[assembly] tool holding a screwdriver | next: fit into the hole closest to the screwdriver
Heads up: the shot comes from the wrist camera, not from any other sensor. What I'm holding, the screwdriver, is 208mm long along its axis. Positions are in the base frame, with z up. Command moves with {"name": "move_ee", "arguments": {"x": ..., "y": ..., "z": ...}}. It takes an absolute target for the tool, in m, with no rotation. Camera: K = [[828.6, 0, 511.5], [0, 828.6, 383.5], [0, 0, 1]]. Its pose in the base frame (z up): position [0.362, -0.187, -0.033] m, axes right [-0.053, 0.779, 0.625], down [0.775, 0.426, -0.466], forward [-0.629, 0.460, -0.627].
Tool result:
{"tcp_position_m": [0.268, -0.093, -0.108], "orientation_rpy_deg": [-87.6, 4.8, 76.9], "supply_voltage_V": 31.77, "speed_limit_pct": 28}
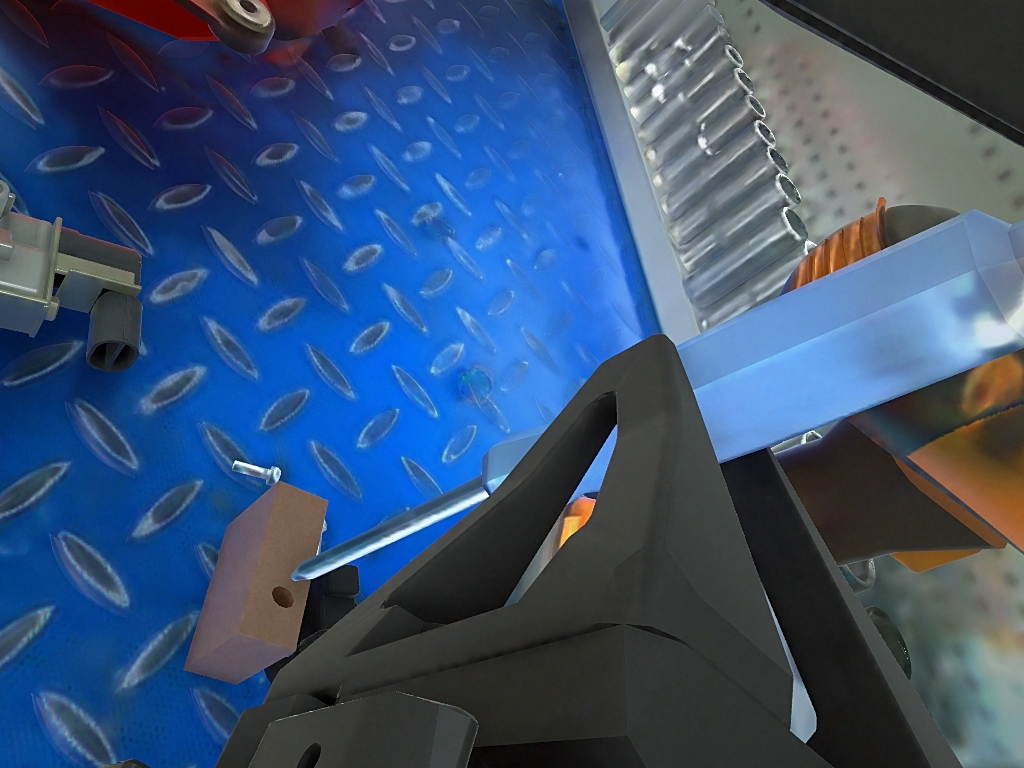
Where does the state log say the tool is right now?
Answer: [0.268, -0.093, -0.108]
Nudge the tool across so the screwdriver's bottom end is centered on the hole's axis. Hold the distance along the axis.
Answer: {"name": "move_ee", "arguments": {"x": 0.272, "y": -0.092, "z": -0.108}}
